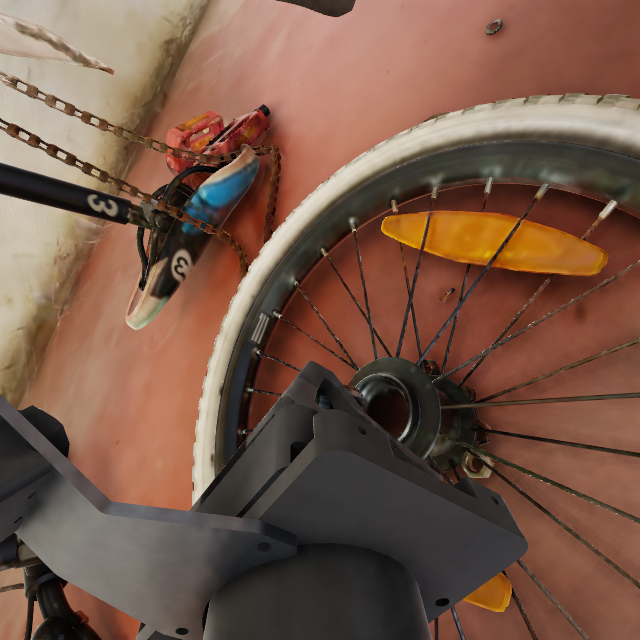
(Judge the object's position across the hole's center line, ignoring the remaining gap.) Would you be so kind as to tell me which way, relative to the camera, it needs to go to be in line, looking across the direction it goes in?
Toward the camera

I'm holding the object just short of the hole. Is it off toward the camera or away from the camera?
It's off away from the camera.

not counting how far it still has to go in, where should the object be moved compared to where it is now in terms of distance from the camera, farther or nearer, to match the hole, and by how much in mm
nearer, 13.4 mm

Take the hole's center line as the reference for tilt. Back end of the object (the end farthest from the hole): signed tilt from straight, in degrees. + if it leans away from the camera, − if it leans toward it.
7°

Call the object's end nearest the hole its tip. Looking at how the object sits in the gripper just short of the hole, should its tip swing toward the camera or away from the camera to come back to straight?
Its tip should swing 7° away from the camera.

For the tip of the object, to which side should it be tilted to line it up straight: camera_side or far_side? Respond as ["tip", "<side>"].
["tip", "far_side"]
